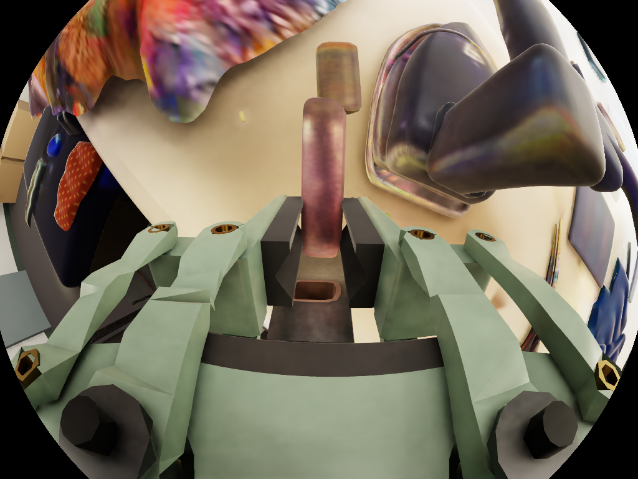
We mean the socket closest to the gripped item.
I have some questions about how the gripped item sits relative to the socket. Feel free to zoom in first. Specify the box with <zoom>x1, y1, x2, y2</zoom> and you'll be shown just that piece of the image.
<zoom>210, 120, 460, 370</zoom>
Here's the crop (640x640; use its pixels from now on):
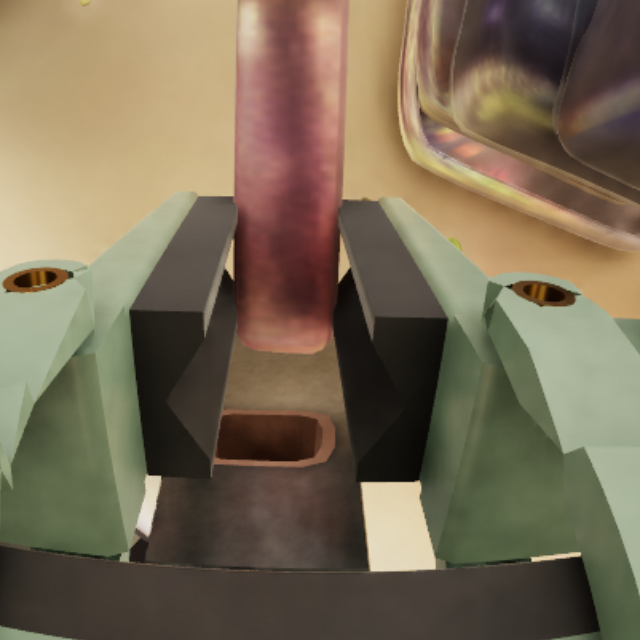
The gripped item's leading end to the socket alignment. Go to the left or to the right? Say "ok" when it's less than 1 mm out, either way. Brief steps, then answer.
Leading end at (287, 350), socket at (263, 436)
Gap along the axis ≈ 10.2 mm
Pushed straight in, it lands at (285, 391)
Its miss has a component of 21.9 px to the right
Scale that way ≈ 5.36 px/mm
Offset = 21.9 / 5.36 = 4.1 mm
Answer: Left
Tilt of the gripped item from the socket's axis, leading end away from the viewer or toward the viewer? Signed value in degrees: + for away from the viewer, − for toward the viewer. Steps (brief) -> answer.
If it were straight, the gripped item would be seen about 53° from end-on
It's seen about 67° from end-on
Its back end leans 67 - 53 = 14° away from the viewer, so its leading end points toward the viewer
Answer: -14
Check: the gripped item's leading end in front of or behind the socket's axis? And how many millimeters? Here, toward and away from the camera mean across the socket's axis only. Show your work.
Leading end at (287, 350), socket at (263, 436)
Gap along the axis ≈ 10.2 mm
Pushed straight in, it lands at (285, 391)
Its miss has a component of 45.2 px away from the viewer
Scale that way ≈ 3.63 px/mm
Offset = 45.2 / 3.63 = 12.5 mm
Answer: 12.5 mm behind
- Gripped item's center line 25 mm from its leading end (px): (289, 215)
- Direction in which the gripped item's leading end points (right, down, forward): [-0.01, 0.95, 0.32]
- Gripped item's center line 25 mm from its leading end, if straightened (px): (290, 225)
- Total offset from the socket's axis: 13.1 mm
